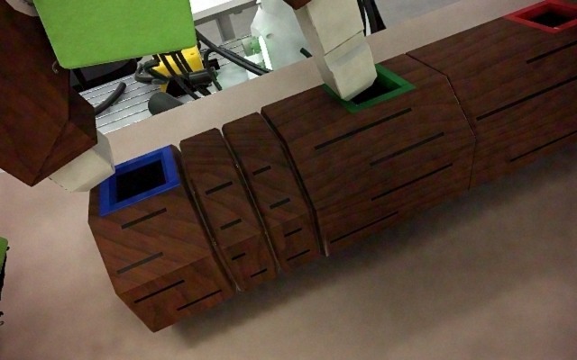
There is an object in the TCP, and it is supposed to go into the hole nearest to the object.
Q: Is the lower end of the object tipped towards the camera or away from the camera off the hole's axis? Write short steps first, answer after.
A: If it were straight, the object would be seen about 61° from end-on
It's seen about 50° from end-on
Its rear end leans 61 - 50 = 11° towards the camera, so its lower end points away from the camera
=> away

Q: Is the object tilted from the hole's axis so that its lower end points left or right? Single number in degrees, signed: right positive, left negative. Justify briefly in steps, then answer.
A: Lower end at (352, 86)
20 mm back along its center line: (332, 30)
If it were straight, that would be at (345, 19)
The difference has a component of 14.0 px left
At about 3.89 px/mm, that's 14.0 / 3.89 = 3.6 mm
Its rear end leans asin(3.6 / 20) = 10° that way, so its lower end points right
=> 10

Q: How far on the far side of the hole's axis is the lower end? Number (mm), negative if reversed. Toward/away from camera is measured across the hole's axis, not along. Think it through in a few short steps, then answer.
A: Lower end at (352, 86), hole at (365, 86)
Gap along the axis ≈ 1.5 mm
Pushed straight in, it lands at (352, 91)
Its miss has a component of 3.7 px towards the camera
Scale that way ≈ 1.66 px/mm
Offset = 3.7 / 1.66 = 2.2 mm
=> -2.2

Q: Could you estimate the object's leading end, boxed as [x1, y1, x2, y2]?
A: [330, 70, 375, 104]

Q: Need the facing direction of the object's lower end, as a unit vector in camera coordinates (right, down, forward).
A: [0.38, 0.56, 0.74]
